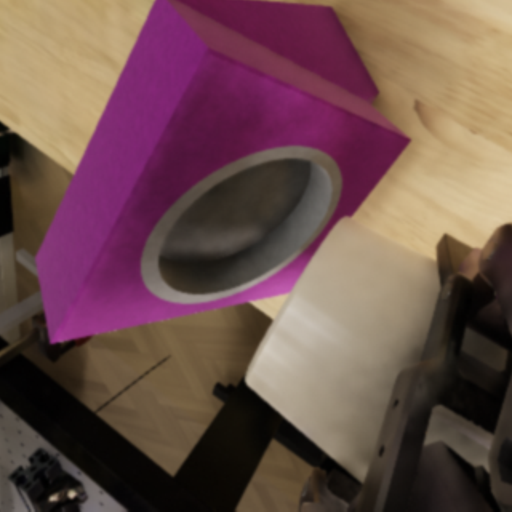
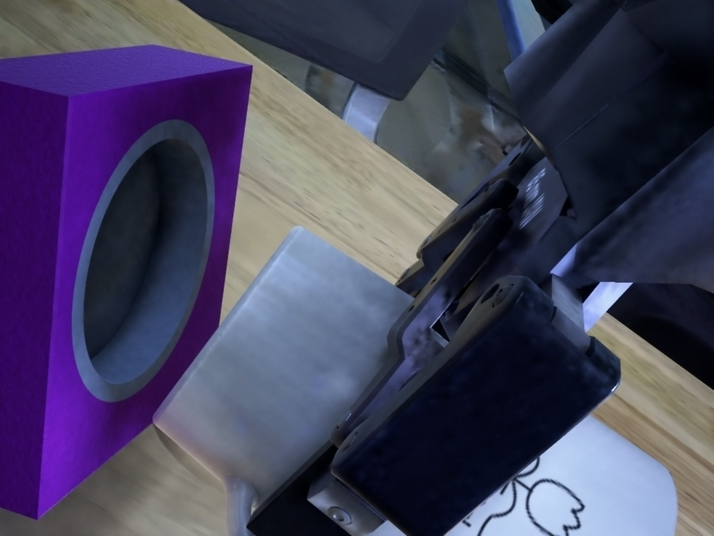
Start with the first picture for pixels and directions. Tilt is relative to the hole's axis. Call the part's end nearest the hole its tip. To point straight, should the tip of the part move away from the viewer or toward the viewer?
away
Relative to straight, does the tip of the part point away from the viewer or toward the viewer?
toward
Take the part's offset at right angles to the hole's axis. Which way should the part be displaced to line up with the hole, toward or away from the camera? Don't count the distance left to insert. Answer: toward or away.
toward
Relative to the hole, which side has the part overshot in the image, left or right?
Right
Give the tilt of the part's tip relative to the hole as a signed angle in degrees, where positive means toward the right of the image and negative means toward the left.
-23°
